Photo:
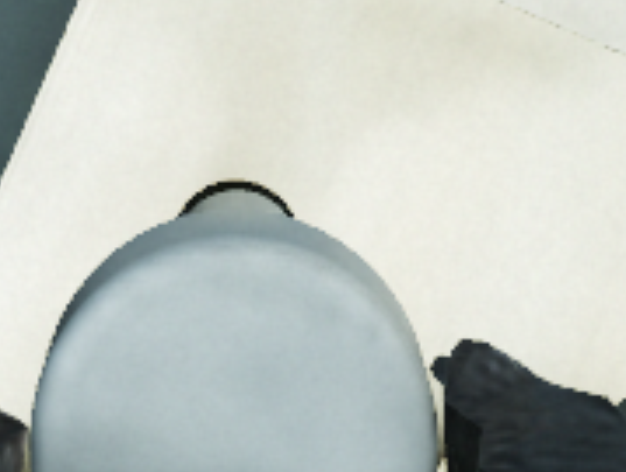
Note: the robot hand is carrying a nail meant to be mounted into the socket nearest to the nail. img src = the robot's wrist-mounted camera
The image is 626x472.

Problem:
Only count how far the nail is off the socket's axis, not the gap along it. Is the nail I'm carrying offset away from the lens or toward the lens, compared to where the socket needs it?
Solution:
It's offset toward the lens.

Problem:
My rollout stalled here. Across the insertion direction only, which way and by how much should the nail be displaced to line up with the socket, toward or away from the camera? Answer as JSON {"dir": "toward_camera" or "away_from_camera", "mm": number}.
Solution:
{"dir": "away_from_camera", "mm": 1.6}

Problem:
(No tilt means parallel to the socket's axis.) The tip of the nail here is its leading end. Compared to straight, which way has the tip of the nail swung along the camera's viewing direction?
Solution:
Away from the camera

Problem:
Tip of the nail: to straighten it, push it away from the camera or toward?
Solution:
Toward
